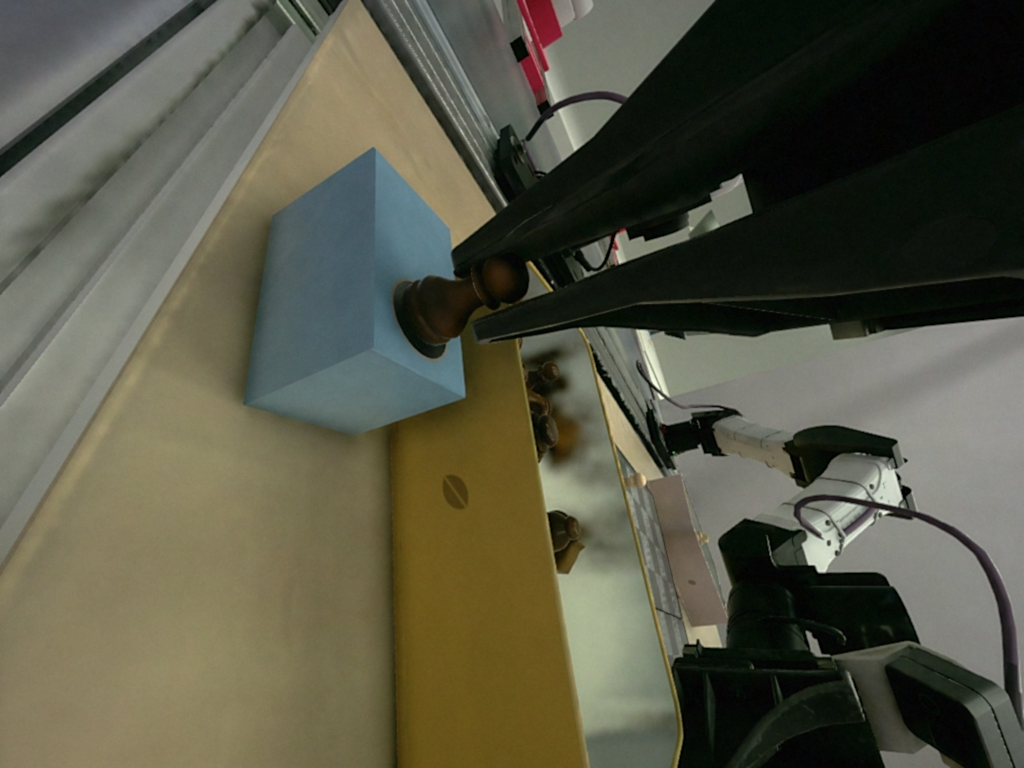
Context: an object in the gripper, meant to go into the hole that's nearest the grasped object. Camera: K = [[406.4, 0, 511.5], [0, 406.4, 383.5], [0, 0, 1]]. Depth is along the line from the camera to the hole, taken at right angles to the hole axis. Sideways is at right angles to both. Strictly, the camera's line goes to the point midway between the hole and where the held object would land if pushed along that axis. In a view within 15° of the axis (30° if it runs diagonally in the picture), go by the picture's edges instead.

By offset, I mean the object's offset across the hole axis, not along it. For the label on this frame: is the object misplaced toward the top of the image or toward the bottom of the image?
Top
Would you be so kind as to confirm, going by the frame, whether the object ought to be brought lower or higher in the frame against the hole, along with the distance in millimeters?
Lower, 1 mm
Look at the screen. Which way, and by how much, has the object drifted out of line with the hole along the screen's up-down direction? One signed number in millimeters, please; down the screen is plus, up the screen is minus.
-1 mm
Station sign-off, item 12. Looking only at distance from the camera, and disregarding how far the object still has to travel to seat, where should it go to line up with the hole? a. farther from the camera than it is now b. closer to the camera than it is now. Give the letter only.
a
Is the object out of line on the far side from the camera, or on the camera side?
On the camera side, 2 mm.
